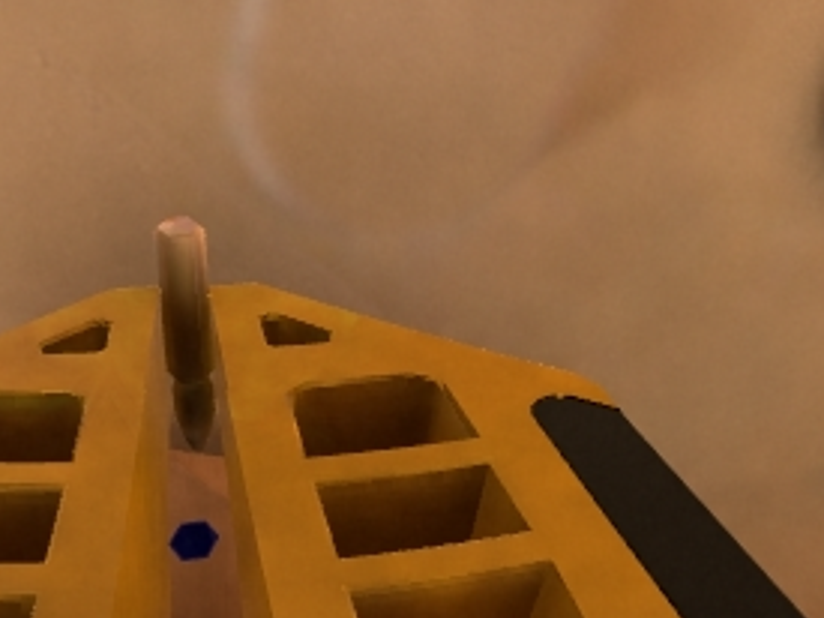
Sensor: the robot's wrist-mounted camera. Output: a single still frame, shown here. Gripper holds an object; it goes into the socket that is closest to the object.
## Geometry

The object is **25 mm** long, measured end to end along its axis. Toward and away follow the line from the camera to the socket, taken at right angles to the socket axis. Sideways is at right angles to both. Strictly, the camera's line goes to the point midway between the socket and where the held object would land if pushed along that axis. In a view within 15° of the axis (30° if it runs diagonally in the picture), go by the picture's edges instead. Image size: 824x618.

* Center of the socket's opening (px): (193, 540)
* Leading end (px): (198, 445)
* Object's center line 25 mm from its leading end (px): (178, 227)
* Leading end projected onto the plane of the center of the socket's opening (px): (241, 542)
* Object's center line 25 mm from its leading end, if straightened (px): (127, 277)
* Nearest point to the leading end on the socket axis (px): (144, 443)

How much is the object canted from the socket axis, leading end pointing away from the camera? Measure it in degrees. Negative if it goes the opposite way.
-11

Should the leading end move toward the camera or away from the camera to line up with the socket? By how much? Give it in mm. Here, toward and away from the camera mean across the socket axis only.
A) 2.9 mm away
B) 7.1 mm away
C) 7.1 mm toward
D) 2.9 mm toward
A

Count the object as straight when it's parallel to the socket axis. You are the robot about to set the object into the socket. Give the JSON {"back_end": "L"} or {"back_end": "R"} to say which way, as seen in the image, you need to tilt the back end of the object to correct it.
{"back_end": "L"}
